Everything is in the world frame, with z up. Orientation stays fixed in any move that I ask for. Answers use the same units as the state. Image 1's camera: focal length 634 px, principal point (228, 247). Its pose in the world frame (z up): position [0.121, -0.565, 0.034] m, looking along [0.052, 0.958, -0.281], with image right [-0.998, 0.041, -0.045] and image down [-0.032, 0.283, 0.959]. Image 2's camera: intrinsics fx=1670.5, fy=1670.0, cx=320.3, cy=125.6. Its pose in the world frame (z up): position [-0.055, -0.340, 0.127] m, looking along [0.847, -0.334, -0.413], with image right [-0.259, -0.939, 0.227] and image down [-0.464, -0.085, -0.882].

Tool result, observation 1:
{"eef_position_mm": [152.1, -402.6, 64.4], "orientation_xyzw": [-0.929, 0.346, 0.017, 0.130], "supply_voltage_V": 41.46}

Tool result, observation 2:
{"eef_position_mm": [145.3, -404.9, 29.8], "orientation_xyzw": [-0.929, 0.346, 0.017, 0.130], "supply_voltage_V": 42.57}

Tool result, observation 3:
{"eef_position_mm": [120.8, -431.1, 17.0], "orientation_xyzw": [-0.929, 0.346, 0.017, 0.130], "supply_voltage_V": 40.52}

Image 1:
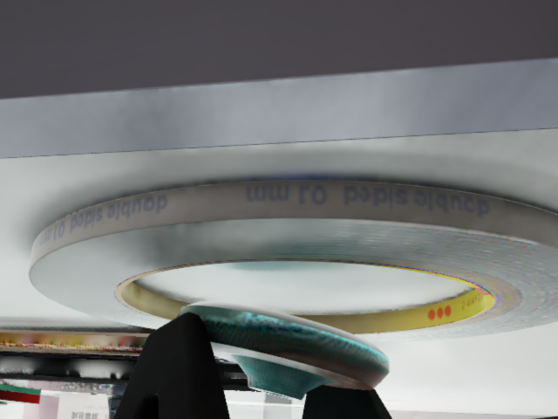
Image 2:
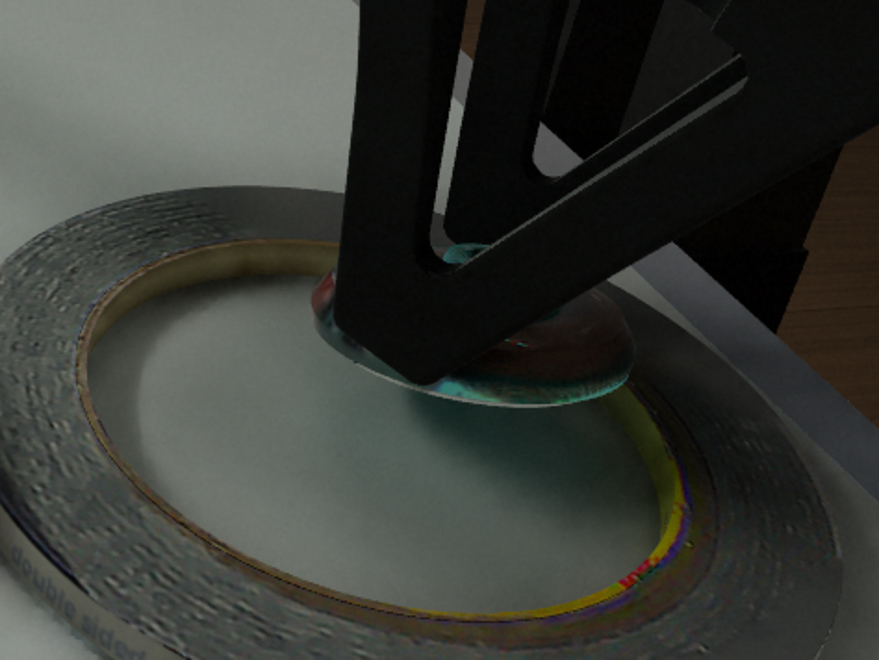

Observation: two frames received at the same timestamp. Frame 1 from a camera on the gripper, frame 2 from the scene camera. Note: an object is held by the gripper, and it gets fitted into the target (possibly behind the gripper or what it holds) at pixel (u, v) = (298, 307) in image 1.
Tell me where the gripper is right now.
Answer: [120.8, -431.1, 17.0]
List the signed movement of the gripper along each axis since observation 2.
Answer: [-24.5, -26.2, -12.8]
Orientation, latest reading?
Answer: [-0.929, 0.346, 0.017, 0.130]
